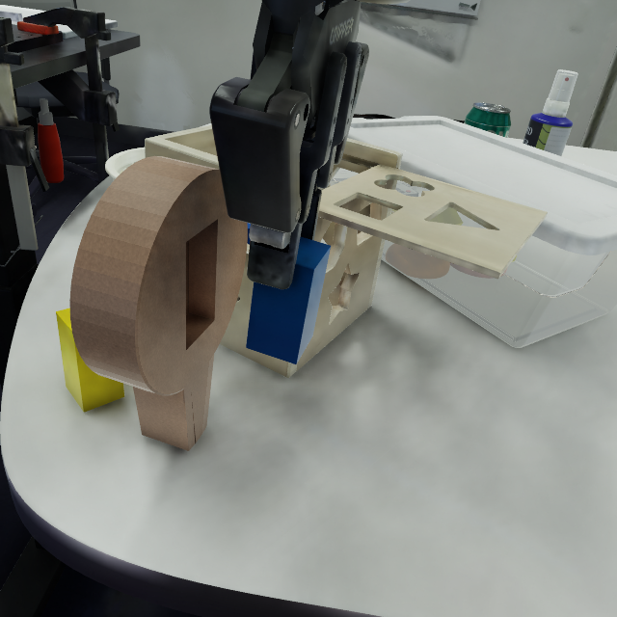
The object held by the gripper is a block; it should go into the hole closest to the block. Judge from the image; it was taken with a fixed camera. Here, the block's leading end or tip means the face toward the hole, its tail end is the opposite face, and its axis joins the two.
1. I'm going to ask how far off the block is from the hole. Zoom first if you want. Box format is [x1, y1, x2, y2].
[90, 110, 390, 410]
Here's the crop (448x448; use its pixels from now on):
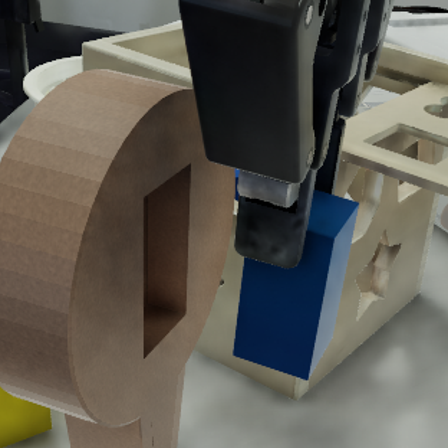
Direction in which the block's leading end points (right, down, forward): [-0.94, -0.30, 0.18]
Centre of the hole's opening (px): (167, 262)
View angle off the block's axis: 74°
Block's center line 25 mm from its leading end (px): (322, 289)
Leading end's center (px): (256, 268)
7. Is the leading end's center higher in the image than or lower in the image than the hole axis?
Higher
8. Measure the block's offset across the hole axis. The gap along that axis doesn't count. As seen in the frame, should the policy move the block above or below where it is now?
Below
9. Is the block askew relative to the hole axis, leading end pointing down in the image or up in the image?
Up
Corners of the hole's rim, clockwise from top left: (143, 197), (191, 162), (186, 314), (143, 359)
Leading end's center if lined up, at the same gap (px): (241, 282)
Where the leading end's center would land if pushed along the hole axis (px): (184, 249)
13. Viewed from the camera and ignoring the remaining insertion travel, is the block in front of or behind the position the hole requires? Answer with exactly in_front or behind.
behind
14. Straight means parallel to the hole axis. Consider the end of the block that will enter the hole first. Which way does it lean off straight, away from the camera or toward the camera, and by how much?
Toward the camera, 2°
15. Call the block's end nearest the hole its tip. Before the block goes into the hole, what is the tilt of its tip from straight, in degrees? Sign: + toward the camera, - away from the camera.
+2°
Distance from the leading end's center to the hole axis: 1.32 cm
